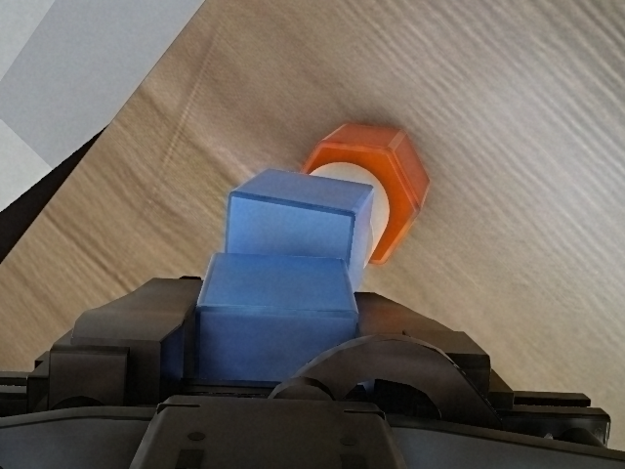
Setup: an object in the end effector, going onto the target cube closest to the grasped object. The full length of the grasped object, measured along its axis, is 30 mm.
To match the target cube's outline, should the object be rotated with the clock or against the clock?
with
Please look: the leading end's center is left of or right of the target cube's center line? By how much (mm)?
left, 0.3 mm
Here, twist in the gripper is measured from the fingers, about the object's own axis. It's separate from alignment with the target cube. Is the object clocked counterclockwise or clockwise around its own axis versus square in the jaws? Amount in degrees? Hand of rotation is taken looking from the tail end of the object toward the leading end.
0 degrees
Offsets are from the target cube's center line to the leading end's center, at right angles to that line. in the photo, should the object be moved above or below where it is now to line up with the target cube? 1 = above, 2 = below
1
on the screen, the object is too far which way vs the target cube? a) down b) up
a
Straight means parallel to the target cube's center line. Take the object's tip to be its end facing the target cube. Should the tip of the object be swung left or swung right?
It should be swung right.
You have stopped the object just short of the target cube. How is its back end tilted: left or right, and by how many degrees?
Right, 15°
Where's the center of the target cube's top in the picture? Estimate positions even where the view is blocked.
(284, 260)
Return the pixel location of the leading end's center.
(275, 316)
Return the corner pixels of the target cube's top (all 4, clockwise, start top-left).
(227, 190), (357, 212), (341, 330), (218, 305)
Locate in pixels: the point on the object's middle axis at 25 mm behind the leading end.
(273, 369)
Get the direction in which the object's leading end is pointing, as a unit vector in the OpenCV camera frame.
[-0.04, -0.29, 0.96]
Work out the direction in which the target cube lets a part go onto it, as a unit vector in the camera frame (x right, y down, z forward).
[0.23, -0.28, 0.93]
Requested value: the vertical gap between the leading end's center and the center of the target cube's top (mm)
7.1 mm
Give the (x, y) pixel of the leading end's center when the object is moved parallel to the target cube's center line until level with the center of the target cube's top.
(284, 304)
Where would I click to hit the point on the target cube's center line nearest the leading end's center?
(276, 271)
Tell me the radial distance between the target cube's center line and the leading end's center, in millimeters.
10.5 mm
